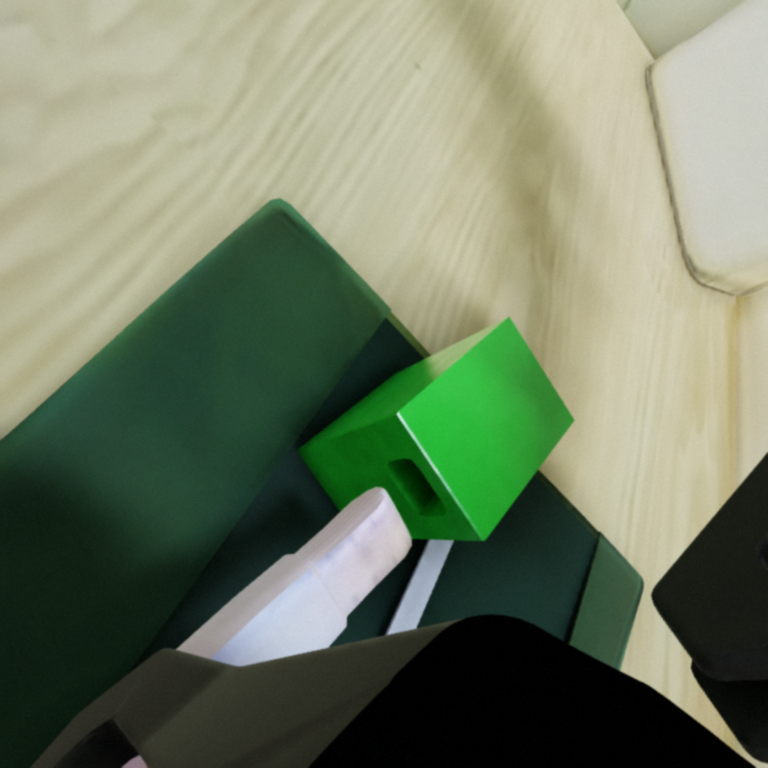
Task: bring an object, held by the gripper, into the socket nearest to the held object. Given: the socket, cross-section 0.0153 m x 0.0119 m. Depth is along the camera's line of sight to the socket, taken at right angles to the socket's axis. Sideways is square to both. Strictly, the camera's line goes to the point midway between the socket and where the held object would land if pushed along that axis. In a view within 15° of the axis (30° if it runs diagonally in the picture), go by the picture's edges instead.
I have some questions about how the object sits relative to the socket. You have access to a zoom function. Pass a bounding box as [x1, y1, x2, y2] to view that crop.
[150, 378, 540, 768]
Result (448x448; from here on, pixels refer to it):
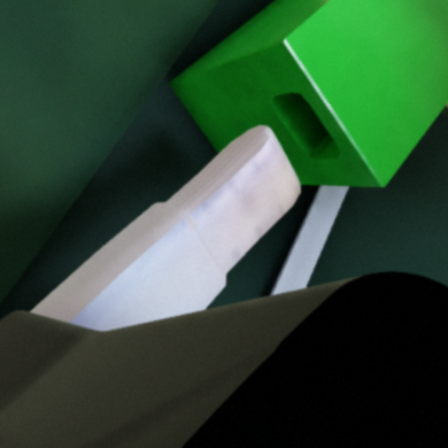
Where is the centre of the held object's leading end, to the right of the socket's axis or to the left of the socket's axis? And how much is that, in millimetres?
right, 0.3 mm
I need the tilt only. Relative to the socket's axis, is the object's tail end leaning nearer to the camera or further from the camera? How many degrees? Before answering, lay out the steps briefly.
Leading end at [279, 154]
30 mm back along its center line: [143, 287]
If it were straight, that would be at [148, 292]
The difference has a component of 0.6 px further from the camera
At about 1.03 px/mm, that's 0.6 / 1.03 = 0.6 mm
Its tail end leans asin(0.6 / 30) = 1° that way, so its leading end points nearer to the camera
So: further, 1°
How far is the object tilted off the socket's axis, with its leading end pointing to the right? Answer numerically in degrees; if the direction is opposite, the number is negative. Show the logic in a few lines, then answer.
Leading end at [279, 154]
30 mm back along its center line: [143, 287]
If it were straight, that would be at [148, 292]
The difference has a component of 7.0 px to the left
At about 7.04 px/mm, that's 7.0 / 7.04 = 1.0 mm
Its tail end leans asin(1.0 / 30) = 2° that way, so its leading end points to the right
So: 2
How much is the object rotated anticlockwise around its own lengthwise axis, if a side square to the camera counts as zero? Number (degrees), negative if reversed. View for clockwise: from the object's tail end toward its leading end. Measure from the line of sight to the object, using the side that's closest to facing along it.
-30
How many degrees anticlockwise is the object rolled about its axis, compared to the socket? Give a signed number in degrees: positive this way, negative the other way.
-10
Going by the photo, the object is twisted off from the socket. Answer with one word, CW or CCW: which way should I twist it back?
CCW
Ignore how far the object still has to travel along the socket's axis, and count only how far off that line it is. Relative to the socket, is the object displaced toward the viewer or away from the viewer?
Toward the viewer
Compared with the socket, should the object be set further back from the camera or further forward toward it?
Further back
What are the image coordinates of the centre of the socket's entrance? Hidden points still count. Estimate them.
[304, 126]
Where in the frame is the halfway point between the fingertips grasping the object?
[12, 397]
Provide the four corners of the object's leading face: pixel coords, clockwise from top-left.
[251, 122], [275, 126], [308, 187], [283, 180]
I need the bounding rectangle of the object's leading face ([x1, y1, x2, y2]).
[251, 122, 308, 187]
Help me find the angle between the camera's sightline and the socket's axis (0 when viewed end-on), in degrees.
61°
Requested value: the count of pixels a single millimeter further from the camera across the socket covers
2.6
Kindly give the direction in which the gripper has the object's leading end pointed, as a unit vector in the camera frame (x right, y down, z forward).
[0.68, -0.49, 0.55]
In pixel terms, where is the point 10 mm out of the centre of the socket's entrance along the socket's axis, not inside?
[270, 162]
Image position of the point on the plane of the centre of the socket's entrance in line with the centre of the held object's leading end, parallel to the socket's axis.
[309, 123]
